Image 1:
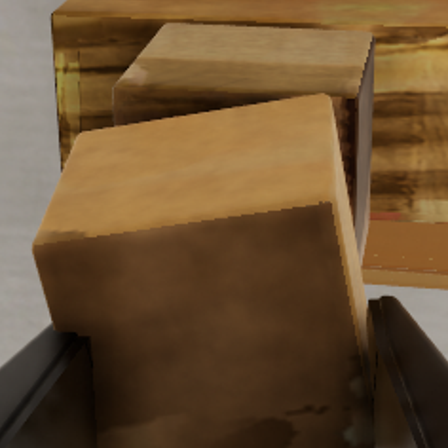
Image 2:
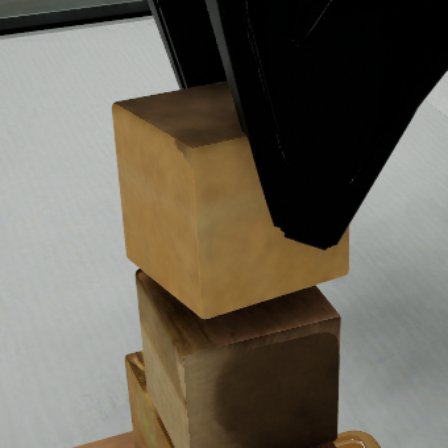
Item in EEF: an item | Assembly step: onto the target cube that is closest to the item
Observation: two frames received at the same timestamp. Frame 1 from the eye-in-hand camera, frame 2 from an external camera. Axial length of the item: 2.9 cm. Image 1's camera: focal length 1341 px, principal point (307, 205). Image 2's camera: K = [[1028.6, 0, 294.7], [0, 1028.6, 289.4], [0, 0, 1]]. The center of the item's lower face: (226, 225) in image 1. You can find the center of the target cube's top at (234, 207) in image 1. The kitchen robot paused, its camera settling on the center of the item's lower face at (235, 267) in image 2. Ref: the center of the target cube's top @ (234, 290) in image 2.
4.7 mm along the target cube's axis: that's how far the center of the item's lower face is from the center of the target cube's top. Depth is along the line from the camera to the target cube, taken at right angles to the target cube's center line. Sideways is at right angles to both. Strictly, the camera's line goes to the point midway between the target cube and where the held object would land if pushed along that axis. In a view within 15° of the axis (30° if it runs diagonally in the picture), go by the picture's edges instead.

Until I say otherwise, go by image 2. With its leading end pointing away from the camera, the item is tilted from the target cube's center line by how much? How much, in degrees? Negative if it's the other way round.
-7

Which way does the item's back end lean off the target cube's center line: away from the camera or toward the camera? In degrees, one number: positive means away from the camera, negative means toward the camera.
7

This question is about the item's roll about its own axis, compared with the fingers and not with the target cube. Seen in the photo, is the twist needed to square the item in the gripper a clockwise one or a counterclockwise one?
It's a clockwise twist.

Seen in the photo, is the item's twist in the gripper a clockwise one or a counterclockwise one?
It's a counterclockwise twist.

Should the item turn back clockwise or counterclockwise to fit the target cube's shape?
clockwise

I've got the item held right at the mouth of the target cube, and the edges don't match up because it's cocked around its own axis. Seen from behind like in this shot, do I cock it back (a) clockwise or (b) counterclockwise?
a

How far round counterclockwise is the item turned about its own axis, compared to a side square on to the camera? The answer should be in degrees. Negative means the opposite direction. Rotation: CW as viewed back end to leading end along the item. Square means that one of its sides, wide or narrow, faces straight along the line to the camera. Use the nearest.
29
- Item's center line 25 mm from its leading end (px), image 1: (213, 334)
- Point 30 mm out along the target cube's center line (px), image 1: (185, 322)
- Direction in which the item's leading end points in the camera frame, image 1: [0.00, -0.42, 0.91]
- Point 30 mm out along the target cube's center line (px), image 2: (227, 135)
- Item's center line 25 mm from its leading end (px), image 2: (229, 130)
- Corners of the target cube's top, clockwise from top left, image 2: (132, 267), (279, 235), (344, 314), (181, 356)
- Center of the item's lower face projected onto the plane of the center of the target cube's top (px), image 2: (236, 290)
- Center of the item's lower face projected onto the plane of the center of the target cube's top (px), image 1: (233, 210)
